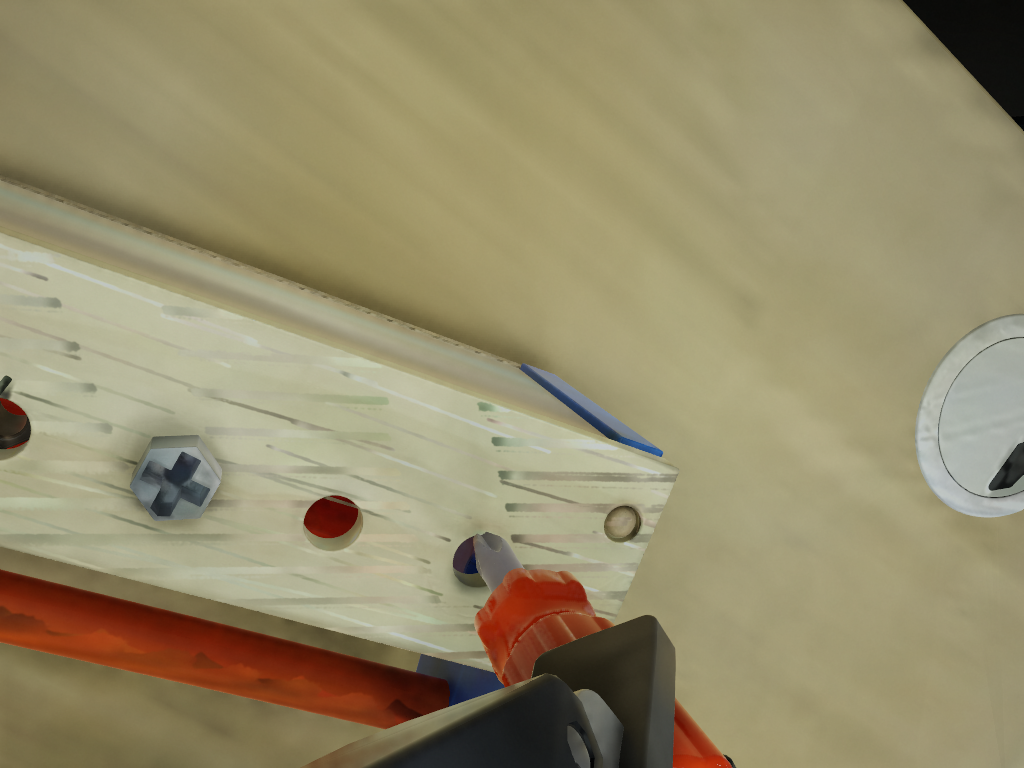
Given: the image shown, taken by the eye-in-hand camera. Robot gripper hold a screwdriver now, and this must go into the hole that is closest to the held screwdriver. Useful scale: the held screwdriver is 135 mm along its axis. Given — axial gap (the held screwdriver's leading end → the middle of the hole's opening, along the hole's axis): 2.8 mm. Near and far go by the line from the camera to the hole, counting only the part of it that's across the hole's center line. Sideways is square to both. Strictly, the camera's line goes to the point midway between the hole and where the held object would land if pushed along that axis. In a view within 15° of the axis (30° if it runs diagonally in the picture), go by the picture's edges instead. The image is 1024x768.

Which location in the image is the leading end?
(482, 540)

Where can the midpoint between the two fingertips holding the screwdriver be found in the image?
(636, 718)

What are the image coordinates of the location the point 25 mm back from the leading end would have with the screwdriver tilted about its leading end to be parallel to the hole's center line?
(506, 579)

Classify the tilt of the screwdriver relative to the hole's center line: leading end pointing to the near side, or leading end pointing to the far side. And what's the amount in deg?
4° to the far side

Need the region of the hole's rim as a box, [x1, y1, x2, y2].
[453, 535, 506, 587]

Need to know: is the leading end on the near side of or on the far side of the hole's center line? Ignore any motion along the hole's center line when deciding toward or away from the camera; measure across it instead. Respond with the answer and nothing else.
near side

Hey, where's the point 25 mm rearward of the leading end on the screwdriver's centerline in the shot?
(502, 572)

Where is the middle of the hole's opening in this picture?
(480, 561)

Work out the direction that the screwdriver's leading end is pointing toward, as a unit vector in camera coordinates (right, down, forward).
[-0.22, -0.16, 0.96]

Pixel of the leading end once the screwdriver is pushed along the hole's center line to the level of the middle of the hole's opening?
(479, 536)
